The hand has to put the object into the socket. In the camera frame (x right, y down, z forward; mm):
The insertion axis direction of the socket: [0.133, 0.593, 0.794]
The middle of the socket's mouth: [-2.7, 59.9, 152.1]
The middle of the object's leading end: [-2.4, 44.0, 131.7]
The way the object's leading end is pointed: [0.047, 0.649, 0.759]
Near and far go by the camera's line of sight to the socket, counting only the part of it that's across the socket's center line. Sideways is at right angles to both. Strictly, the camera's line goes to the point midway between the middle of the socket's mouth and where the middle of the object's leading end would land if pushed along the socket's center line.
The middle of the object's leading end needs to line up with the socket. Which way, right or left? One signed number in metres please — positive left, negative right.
0.0036
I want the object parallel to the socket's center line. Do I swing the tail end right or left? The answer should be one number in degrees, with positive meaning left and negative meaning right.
6
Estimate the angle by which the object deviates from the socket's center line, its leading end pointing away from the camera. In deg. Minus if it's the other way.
-1
